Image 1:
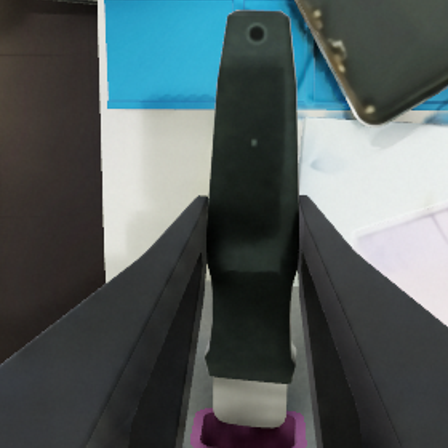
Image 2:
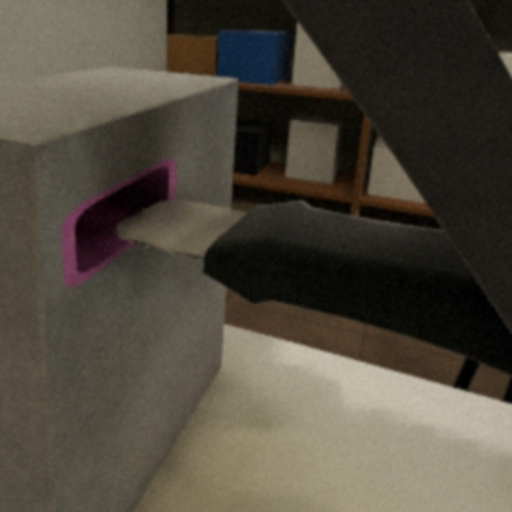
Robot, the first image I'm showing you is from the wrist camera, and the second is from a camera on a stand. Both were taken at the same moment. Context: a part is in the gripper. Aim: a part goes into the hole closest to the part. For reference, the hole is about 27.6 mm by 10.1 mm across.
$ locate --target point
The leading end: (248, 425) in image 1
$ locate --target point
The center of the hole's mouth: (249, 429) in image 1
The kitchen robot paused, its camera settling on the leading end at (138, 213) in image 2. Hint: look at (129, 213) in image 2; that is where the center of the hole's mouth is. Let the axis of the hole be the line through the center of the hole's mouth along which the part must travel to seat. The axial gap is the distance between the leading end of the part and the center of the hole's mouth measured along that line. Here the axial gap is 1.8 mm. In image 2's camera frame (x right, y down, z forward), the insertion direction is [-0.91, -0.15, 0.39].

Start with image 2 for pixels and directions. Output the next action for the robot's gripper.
Twist the part 5° counterclockwise, as seen from its tail end. Then push it straight in.
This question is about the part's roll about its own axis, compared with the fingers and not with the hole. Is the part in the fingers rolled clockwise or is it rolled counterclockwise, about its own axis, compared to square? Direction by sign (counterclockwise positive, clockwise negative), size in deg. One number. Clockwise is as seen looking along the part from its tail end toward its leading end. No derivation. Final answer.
-7
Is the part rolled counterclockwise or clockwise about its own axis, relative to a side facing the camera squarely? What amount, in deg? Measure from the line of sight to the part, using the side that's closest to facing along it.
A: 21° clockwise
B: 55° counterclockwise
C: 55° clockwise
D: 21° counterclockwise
D
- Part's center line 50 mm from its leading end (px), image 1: (253, 264)
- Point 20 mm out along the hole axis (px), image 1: (251, 367)
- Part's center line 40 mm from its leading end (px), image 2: (408, 274)
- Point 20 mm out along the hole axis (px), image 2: (247, 239)
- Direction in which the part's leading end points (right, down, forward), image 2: [-0.91, -0.16, 0.38]
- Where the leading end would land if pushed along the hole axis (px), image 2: (129, 211)
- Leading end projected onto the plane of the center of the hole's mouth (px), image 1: (248, 430)
